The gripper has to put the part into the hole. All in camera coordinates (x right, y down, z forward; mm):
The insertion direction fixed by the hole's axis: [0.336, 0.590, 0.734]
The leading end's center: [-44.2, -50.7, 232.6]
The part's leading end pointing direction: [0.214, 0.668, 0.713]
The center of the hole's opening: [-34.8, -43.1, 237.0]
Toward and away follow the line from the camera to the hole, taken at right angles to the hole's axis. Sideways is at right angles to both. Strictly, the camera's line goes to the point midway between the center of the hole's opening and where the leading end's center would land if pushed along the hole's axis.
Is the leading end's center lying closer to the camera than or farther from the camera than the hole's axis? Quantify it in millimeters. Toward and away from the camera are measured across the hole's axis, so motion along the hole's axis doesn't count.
5.5 mm farther
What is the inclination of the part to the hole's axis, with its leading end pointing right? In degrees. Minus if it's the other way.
-8
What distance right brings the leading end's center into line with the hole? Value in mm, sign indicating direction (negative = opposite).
+4.1
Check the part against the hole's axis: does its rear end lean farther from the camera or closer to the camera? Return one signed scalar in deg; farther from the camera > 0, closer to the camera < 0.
+1
